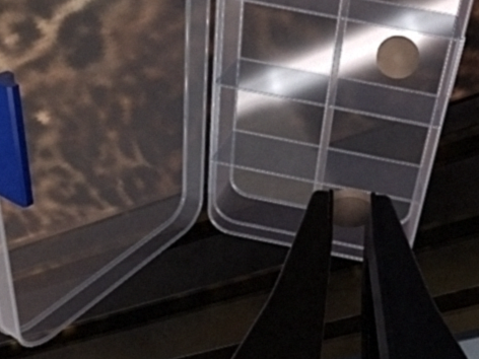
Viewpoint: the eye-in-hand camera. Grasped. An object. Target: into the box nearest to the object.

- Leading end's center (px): (350, 200)
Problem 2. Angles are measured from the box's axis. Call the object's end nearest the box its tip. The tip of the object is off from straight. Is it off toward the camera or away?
toward
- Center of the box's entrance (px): (375, 156)
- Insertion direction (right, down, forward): [0.12, -0.45, 0.88]
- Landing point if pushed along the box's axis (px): (360, 154)
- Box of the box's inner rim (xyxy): [316, 107, 438, 201]
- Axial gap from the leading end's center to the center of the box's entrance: 22 mm
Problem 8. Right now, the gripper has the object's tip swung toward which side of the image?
Left
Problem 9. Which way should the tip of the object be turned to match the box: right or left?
Right
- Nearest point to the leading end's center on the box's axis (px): (366, 202)
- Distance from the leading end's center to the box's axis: 4 mm
